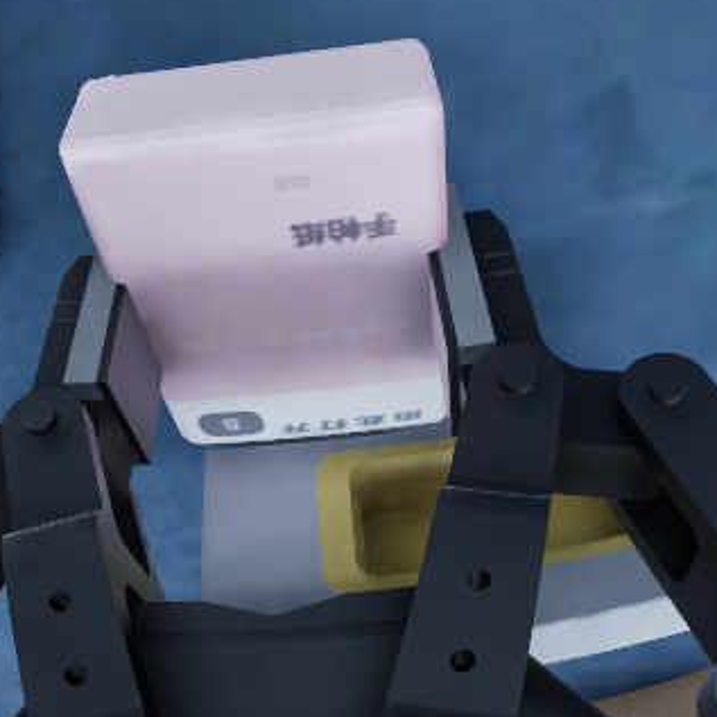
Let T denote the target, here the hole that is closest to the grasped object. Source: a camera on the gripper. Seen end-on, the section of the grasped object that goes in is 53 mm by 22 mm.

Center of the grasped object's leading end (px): [316, 397]
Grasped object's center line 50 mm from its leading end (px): [271, 216]
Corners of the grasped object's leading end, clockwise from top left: [196, 368], [436, 343], [450, 423], [189, 448]
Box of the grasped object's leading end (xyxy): [189, 343, 450, 448]
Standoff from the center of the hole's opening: 1 mm
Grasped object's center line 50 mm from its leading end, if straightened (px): [271, 235]
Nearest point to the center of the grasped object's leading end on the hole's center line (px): [503, 496]
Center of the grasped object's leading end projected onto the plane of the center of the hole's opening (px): [317, 400]
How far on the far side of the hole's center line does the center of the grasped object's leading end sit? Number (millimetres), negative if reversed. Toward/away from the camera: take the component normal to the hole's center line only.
+27
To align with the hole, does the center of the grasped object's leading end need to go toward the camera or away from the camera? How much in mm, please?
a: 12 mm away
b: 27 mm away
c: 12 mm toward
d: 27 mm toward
d
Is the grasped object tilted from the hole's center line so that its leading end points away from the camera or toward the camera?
Toward
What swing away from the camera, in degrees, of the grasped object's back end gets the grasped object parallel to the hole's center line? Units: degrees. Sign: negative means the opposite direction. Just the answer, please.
-5.1
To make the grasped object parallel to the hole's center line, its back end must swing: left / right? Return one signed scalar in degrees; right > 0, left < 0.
+0.1
